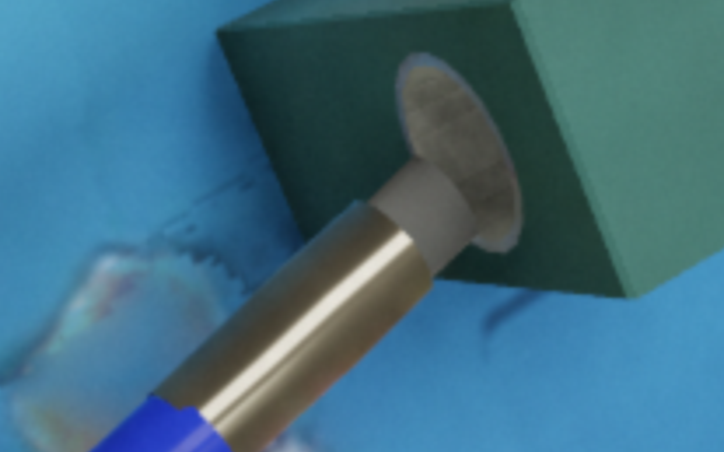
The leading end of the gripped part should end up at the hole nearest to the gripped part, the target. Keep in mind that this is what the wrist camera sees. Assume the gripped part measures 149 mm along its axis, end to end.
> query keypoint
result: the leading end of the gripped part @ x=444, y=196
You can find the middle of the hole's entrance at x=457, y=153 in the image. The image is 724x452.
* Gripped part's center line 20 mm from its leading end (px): x=264, y=367
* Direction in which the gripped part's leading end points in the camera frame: [0.69, -0.64, 0.33]
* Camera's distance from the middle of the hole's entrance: 19.4 cm
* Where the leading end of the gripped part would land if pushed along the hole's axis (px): x=475, y=180
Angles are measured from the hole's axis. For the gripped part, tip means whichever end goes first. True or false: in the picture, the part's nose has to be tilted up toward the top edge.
False
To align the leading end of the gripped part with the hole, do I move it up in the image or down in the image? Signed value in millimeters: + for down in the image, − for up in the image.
-2.5
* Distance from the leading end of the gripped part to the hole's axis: 2.5 mm
